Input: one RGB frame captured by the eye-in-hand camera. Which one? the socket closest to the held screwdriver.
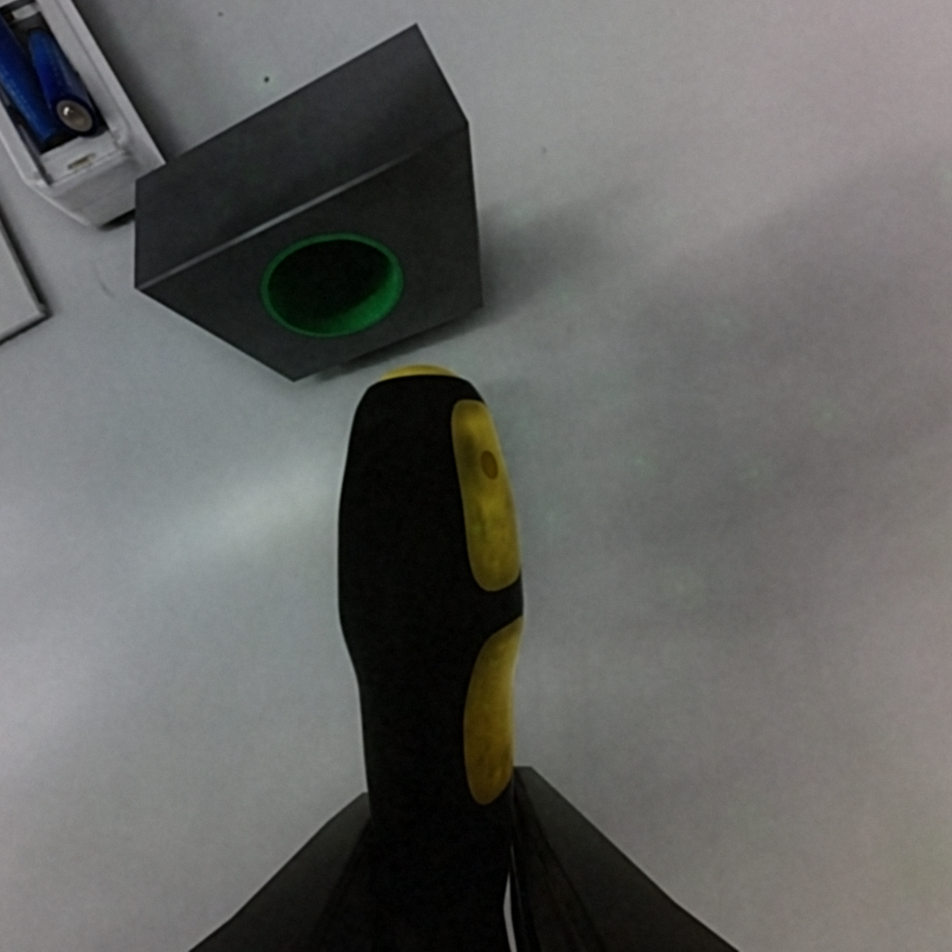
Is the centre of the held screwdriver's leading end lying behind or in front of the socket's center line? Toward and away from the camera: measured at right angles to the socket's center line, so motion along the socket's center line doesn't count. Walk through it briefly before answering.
Leading end at (418,368), socket at (336,294)
Gap along the axis ≈ 27.6 mm
Pushed straight in, it lands at (377,240)
Its miss has a component of 42.0 px toward the viewer
Scale that way ≈ 3.82 px/mm
Offset = 42.0 / 3.82 = 11.0 mm
So: In front
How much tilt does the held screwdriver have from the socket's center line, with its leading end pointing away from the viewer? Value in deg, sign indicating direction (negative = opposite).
-11
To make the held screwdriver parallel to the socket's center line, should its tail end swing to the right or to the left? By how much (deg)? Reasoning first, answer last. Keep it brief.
Leading end at (418,368)
50 mm back along its center line: (436,724)
If it were straight, that would be at (543,766)
The difference has a component of 91.2 px to the left
At about 8.21 px/mm, that's 91.2 / 8.21 = 11.1 mm
Its tail end leans asin(11.1 / 50) = 13° that way, so its leading end points to the right
So: 13 degrees right
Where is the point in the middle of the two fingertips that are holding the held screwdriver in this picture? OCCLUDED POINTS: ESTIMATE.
(445,846)
